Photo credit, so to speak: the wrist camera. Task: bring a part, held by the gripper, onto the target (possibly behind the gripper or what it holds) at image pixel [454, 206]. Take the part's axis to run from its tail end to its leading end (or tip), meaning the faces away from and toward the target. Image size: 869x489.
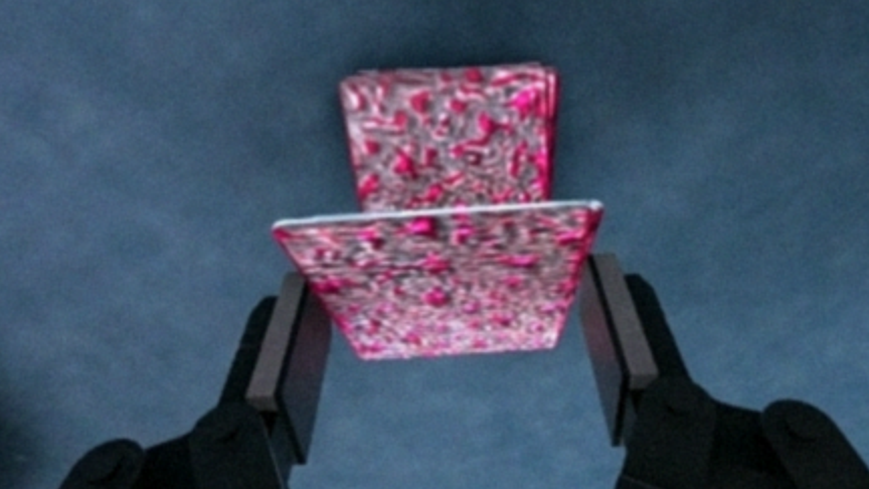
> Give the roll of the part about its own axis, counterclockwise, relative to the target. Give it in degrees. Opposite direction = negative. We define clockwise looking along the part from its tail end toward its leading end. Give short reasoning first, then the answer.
Across its leading end, its midline runs from (341,299) to (576,285)
Matched to the target, that would run from (341,299) to (576,284)
So it's rolled about 1° clockwise
So: -1
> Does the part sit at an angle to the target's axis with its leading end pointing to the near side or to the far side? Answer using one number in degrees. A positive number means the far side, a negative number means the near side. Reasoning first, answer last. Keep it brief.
If it were straight, the part would be seen about 40° from end-on
It's seen about 68° from end-on
Its tail end leans 68 - 40 = 28° to the far side, so its leading end points to the near side
So: -28
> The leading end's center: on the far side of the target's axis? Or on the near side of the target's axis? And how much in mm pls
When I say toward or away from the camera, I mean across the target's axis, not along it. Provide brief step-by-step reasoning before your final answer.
Leading end at (458,292), target at (454,206)
Gap along the axis ≈ 42.6 mm
Pushed straight on, it lands at (454,204)
Its miss has a component of 2.5 px to the near side
Scale that way ≈ 2.69 px/mm
Offset = 2.5 / 2.69 = 0.9 mm
So: 0.9 mm to the near side
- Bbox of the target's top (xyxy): [335, 61, 550, 320]
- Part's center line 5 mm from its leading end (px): (459,310)
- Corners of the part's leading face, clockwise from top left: (293,215), (606,197), (557,338), (368,349)
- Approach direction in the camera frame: [-0.04, -0.52, 0.85]
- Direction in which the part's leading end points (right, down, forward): [-0.05, -0.86, 0.50]
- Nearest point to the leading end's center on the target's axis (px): (458,294)
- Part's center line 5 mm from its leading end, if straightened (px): (459,305)
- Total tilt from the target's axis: 28°
